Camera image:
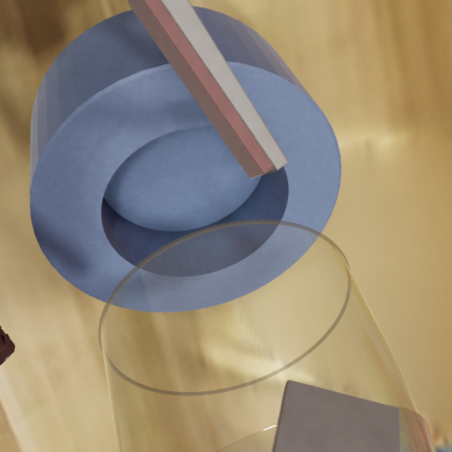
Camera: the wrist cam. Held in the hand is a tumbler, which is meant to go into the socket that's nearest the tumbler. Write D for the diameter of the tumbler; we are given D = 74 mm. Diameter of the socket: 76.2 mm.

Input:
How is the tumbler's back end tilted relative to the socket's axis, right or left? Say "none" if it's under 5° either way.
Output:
none

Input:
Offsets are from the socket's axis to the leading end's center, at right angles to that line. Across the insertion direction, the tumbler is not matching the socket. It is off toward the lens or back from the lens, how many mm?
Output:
Toward the lens, 17 mm.

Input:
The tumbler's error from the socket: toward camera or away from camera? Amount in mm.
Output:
Toward camera, 17 mm.

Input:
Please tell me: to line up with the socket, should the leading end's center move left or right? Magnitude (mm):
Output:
1 mm right
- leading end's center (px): [232, 317]
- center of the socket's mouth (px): [200, 209]
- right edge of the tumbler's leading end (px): [350, 276]
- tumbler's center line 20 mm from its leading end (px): [251, 375]
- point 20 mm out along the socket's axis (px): [211, 241]
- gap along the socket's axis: 71 mm
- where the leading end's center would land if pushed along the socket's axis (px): [185, 177]
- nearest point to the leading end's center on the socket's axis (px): [248, 348]
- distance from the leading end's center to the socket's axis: 17 mm
